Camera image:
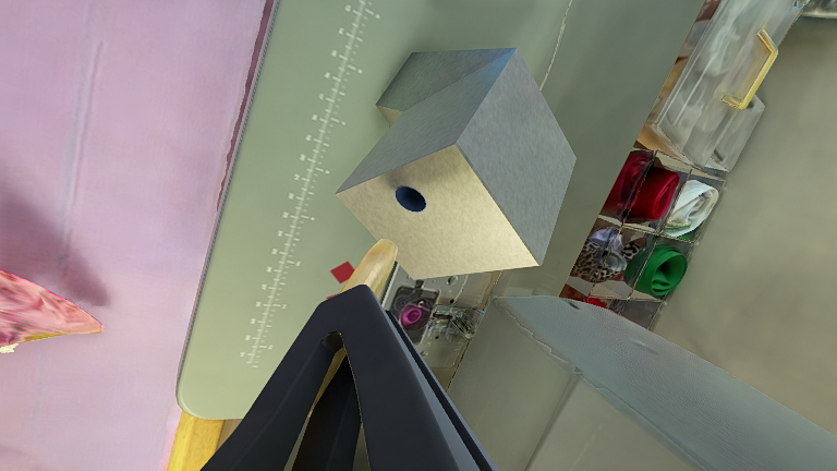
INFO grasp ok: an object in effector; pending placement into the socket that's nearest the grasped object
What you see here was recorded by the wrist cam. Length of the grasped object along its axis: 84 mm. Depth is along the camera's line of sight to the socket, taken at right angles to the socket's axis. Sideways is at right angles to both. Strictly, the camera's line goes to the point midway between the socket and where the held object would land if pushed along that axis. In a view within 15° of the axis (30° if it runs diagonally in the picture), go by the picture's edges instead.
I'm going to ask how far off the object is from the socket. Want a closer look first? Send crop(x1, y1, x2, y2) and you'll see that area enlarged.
crop(320, 160, 480, 320)
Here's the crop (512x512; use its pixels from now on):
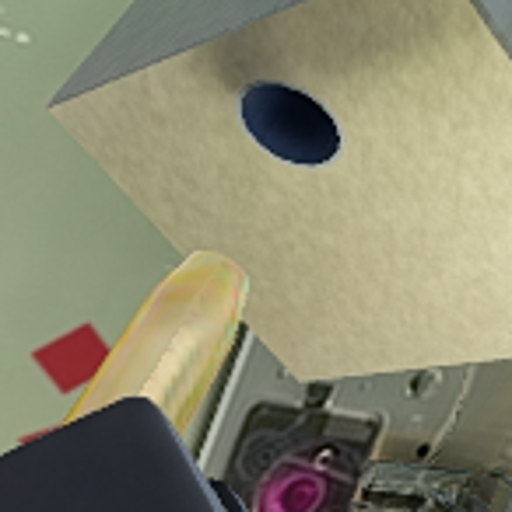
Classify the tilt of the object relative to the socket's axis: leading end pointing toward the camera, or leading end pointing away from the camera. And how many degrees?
toward, 3 degrees
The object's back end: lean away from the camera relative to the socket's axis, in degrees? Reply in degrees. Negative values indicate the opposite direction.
3
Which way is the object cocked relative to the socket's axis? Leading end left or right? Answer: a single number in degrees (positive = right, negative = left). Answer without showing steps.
-1
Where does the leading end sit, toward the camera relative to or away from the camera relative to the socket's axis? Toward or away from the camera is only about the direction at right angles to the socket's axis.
away
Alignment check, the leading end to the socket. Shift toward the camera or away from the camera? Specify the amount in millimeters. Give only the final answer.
toward, 4 mm
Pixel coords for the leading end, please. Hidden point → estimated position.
[223, 265]
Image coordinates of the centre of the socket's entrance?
[289, 125]
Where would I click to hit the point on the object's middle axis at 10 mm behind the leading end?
[172, 349]
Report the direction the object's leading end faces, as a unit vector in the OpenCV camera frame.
[0.42, -0.74, 0.53]
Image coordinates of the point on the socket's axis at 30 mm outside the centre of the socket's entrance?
[132, 361]
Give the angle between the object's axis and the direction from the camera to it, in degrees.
61 degrees
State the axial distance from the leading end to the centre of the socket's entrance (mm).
15 mm
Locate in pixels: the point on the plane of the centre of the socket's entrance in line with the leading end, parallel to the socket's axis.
[292, 159]
